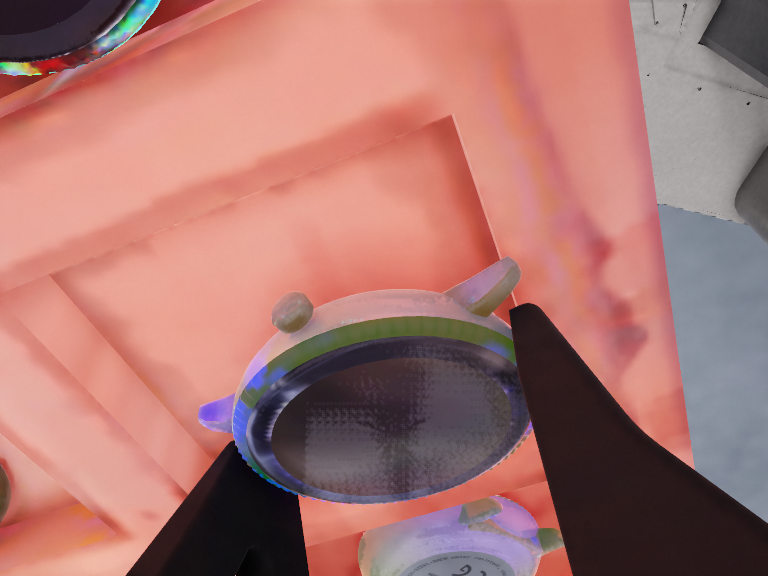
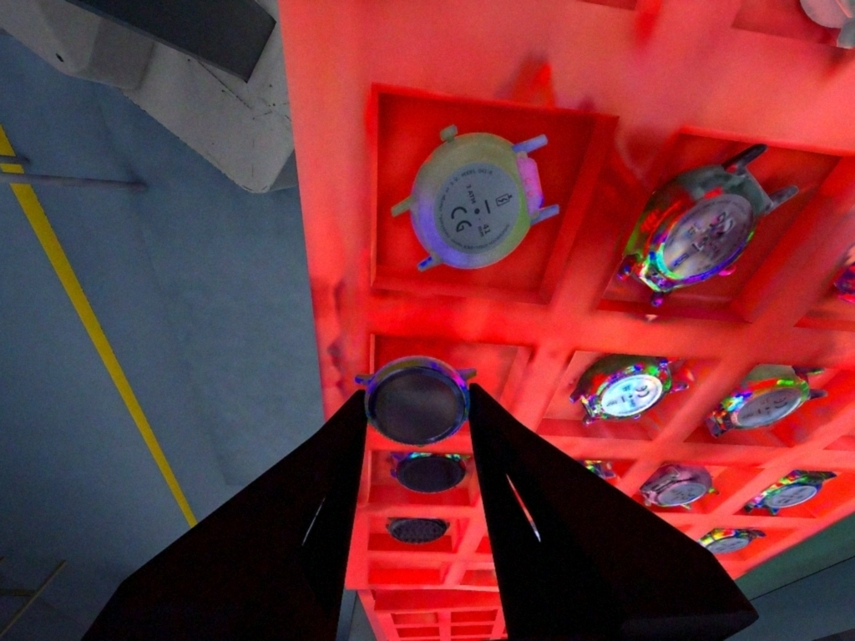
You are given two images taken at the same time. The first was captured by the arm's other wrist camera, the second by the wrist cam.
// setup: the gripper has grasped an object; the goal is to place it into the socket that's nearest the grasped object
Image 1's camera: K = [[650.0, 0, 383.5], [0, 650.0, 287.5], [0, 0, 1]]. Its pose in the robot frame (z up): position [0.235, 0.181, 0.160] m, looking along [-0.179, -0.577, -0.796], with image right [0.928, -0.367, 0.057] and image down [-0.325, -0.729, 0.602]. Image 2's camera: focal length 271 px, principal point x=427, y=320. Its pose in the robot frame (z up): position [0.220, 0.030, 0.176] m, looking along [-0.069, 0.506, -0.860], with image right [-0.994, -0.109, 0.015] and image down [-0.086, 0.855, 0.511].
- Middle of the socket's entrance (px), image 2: x=443, y=390
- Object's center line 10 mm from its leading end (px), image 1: x=392, y=428
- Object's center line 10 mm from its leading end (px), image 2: x=417, y=407
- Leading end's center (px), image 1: x=383, y=371
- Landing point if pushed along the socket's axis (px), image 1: x=381, y=345
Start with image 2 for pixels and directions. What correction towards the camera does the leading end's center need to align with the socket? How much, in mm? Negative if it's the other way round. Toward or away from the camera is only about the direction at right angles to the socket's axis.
-5
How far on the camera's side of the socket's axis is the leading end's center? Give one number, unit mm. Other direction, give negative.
5
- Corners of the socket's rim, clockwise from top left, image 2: x=368, y=333, x=533, y=346, x=500, y=433, x=368, y=425
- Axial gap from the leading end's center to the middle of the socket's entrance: 6 mm
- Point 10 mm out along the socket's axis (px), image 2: x=444, y=406
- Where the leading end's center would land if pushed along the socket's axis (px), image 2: x=417, y=382
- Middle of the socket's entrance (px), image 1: x=300, y=354
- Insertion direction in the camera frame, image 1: [-0.06, -0.60, 0.80]
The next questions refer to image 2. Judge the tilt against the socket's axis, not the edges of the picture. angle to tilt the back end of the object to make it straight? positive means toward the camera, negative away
-8.1°
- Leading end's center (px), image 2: x=417, y=391
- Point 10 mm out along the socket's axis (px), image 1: x=297, y=402
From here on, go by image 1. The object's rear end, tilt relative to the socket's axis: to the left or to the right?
Right
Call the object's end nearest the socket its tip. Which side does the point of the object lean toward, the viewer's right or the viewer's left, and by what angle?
The viewer's left, 3.9°
